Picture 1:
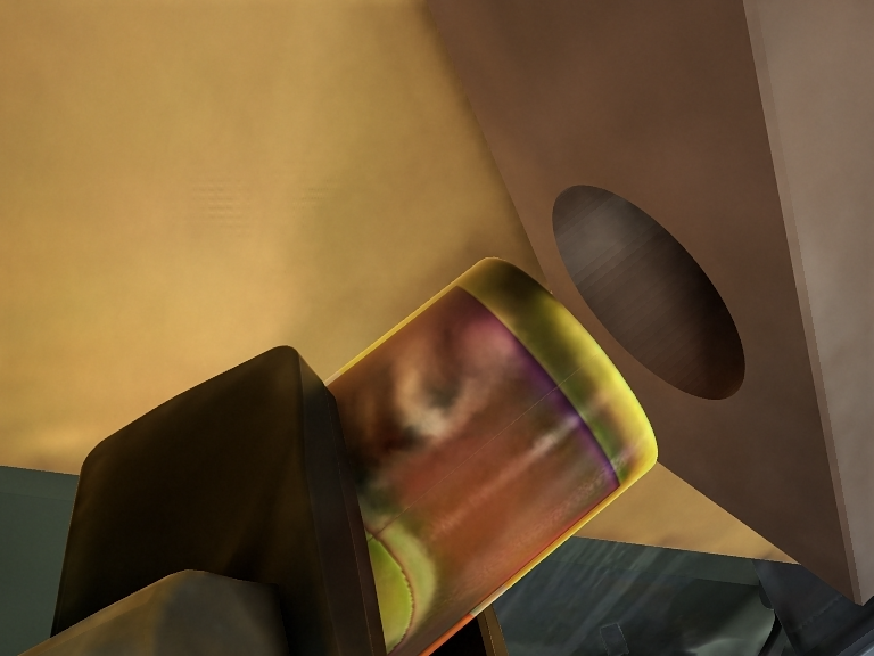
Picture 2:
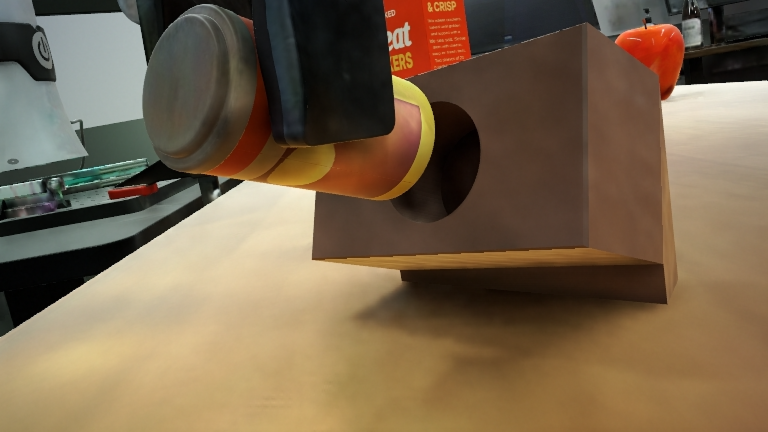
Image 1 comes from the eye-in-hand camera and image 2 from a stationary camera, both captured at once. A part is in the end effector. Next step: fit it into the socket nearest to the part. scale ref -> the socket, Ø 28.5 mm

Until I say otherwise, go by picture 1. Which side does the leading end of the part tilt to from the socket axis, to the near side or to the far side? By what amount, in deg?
Near side, 5°
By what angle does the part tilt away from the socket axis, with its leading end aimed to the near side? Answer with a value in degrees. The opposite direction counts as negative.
5
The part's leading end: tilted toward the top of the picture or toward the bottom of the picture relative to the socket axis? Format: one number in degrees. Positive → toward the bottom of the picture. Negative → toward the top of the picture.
0
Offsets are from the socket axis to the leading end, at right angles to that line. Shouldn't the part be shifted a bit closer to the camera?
No
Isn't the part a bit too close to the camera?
Yes
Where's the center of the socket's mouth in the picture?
[639, 296]
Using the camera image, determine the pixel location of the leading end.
[568, 358]
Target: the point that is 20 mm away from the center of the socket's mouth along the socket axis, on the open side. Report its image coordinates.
[499, 408]
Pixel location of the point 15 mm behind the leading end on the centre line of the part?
[453, 450]
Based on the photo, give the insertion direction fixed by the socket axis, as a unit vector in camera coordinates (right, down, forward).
[0.78, -0.59, 0.19]
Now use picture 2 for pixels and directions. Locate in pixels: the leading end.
[387, 140]
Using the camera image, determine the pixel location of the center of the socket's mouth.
[429, 162]
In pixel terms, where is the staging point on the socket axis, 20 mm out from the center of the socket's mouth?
[366, 142]
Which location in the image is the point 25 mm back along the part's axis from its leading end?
[300, 117]
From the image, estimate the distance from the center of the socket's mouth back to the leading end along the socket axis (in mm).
12 mm
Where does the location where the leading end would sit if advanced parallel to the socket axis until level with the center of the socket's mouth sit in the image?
[423, 151]
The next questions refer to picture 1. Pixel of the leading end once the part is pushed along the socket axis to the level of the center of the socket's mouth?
[652, 290]
